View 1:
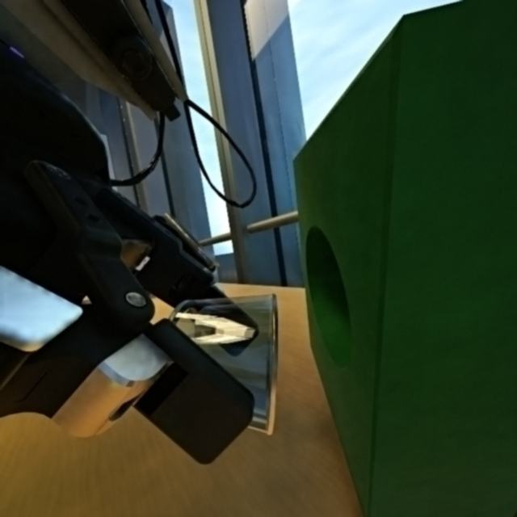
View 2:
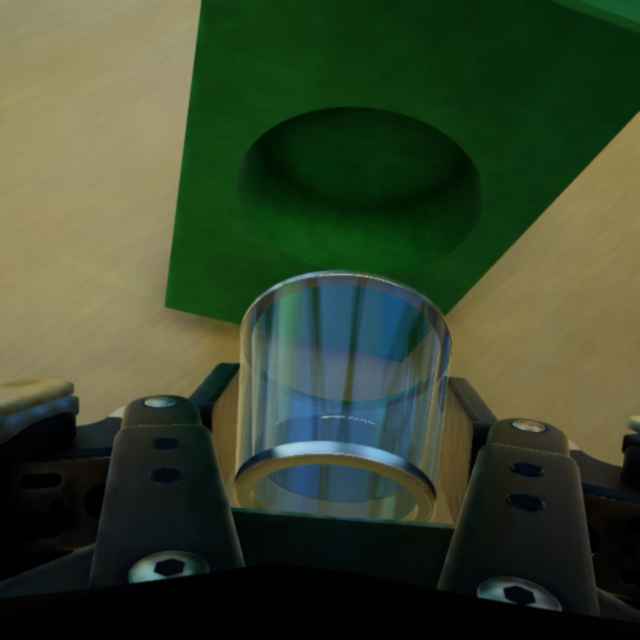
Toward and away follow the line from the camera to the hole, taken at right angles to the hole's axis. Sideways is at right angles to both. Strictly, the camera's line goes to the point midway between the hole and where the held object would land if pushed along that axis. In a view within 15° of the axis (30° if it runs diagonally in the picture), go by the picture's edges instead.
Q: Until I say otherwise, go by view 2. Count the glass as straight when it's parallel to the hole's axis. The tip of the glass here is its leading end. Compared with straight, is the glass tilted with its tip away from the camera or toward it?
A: It's tilted with its tip away from the camera.

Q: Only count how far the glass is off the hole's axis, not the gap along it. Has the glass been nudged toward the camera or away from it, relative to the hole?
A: Away from it

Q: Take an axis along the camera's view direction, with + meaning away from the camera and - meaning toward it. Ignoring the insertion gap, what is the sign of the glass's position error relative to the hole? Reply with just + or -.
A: +
